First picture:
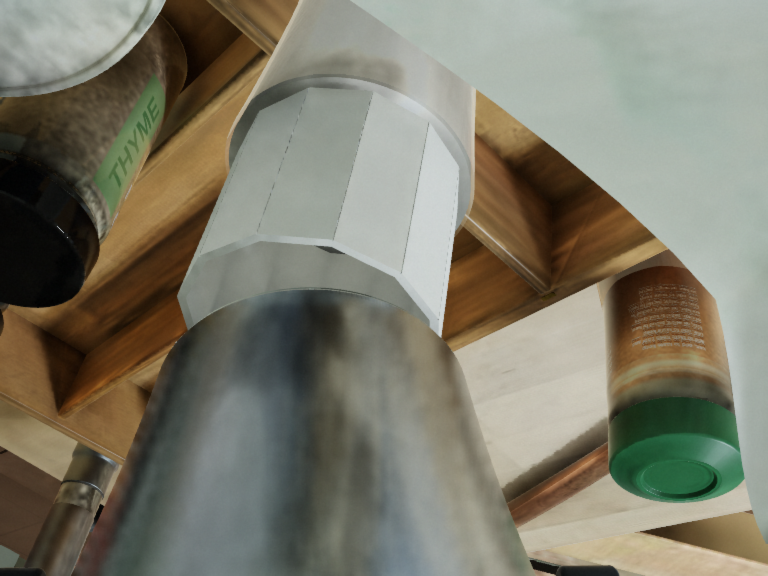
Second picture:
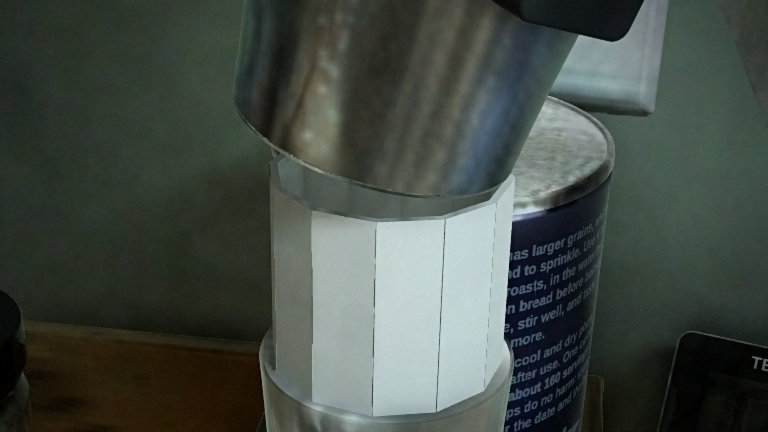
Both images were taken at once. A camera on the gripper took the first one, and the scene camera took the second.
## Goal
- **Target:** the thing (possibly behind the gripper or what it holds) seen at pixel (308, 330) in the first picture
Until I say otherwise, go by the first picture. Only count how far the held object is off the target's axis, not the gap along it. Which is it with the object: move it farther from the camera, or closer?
Move it closer to the camera, 5.1 mm.
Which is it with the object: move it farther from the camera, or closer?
Move it closer to the camera, 5.1 mm.
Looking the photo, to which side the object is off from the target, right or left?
Right
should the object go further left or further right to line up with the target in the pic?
further left
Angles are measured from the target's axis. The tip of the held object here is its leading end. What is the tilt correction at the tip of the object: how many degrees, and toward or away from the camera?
12° toward the camera
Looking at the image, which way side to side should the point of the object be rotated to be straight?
Right
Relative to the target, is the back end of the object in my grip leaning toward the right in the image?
Yes
